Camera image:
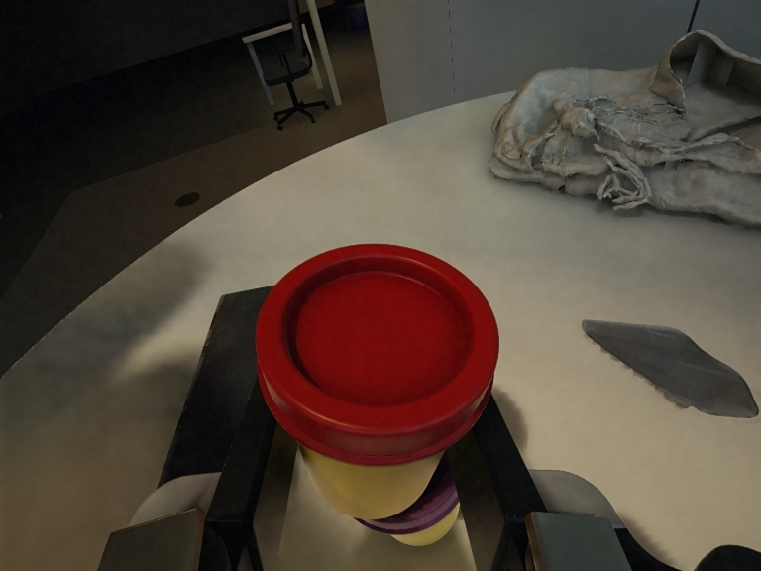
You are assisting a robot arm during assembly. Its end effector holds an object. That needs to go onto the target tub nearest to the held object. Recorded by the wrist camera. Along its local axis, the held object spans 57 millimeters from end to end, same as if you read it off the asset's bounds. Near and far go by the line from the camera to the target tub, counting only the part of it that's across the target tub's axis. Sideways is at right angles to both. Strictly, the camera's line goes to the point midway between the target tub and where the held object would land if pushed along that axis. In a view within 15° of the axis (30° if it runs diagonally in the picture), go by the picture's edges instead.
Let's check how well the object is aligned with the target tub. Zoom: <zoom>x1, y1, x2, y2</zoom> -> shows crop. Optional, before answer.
<zoom>160, 221, 510, 571</zoom>
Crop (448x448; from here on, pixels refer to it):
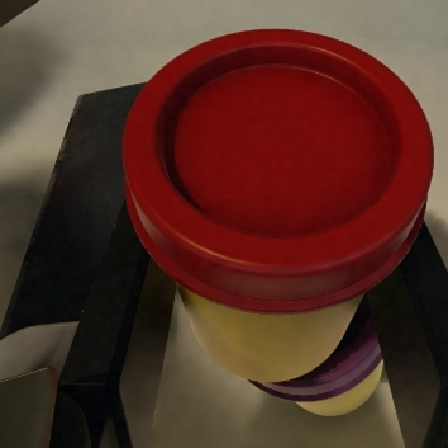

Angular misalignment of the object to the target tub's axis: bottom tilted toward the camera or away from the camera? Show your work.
Bottom at (269, 289)
50 mm back along its center line: (278, 152)
If it were straight, that would be at (197, 151)
The difference has a component of 29.0 px toward the camera
At about 5.09 px/mm, that's 29.0 / 5.09 = 5.7 mm
Its upper end leans asin(5.7 / 50) = 7° that way, so its bottom points away from the camera
=> Away

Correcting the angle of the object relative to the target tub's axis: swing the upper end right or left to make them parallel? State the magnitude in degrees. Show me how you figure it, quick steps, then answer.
Bottom at (269, 289)
50 mm back along its center line: (278, 152)
If it were straight, that would be at (197, 151)
The difference has a component of 72.7 px right
At about 6.82 px/mm, that's 72.7 / 6.82 = 10.7 mm
Its upper end leans asin(10.7 / 50) = 12° that way, so its bottom points left
=> Left, 12 deg

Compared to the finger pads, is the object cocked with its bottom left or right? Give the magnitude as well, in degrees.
Left, 1 deg

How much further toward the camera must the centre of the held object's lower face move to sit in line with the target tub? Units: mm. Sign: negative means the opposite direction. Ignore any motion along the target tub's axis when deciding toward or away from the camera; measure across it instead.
-6.2

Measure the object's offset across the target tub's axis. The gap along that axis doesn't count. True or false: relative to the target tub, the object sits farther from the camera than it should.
False

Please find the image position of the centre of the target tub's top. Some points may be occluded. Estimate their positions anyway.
(299, 280)

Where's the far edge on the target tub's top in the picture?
(265, 209)

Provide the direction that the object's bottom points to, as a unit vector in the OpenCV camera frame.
[-0.04, 0.71, 0.70]

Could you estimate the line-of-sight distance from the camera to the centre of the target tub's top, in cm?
13.1 cm

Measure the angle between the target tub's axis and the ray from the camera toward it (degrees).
25 deg

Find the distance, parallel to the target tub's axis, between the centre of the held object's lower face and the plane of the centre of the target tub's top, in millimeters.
16.0 mm

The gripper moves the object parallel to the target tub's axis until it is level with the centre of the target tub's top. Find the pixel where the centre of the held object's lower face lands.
(283, 316)
